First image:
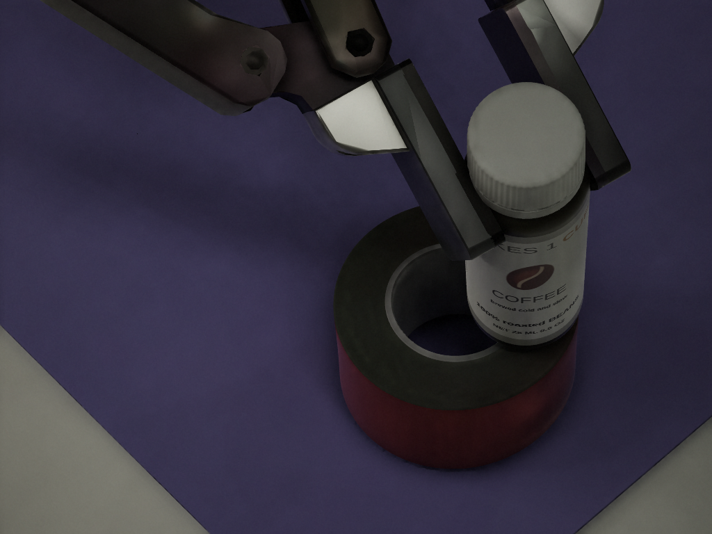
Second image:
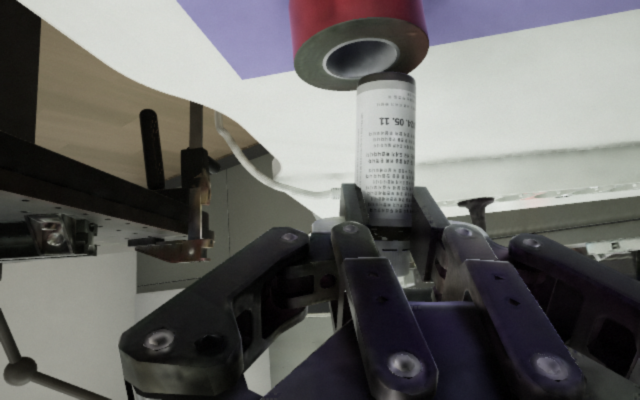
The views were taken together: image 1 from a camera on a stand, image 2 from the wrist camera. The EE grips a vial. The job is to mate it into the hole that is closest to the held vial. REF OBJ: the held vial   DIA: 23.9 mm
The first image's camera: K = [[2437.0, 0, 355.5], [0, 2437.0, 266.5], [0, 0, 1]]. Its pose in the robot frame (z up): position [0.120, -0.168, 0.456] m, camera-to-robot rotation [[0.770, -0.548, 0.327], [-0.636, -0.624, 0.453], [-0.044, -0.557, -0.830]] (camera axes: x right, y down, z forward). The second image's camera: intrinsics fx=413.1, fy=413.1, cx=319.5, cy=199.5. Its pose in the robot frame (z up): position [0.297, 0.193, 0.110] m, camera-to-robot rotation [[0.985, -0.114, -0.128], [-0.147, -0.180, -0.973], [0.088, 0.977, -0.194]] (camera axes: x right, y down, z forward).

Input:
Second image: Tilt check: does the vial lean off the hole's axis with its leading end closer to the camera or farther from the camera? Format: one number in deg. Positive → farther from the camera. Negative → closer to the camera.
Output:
-8
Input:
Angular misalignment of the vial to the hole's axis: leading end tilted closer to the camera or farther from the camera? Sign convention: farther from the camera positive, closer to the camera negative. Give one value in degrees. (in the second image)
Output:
-8
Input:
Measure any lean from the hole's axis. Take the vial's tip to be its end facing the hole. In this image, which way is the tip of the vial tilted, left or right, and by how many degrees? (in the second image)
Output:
Right, 8 degrees
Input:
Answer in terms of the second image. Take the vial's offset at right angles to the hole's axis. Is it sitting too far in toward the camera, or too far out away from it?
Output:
Too far out away from it
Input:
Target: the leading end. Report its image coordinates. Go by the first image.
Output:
(525,298)
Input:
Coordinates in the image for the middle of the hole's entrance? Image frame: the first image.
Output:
(456,300)
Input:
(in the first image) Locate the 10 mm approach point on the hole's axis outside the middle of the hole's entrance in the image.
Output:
(455,273)
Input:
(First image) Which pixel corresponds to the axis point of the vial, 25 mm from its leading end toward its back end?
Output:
(525,250)
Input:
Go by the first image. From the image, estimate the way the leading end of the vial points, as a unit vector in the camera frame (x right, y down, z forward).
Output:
[0.06, 0.39, 0.92]
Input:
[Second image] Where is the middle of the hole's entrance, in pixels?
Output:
(361,60)
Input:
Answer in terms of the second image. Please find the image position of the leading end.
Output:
(386,80)
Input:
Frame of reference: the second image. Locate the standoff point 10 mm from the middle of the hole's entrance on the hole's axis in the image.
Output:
(363,84)
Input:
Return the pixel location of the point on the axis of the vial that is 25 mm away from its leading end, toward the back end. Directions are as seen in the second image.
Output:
(384,141)
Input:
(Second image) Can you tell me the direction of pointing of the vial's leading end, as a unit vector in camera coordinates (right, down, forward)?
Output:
[0.03, -1.00, 0.04]
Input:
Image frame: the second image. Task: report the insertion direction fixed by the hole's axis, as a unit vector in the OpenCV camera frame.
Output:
[-0.09, -0.98, 0.19]
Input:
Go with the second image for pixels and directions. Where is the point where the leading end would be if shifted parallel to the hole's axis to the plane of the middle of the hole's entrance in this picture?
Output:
(385,70)
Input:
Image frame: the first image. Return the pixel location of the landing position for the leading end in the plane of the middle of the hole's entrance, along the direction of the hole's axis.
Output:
(524,309)
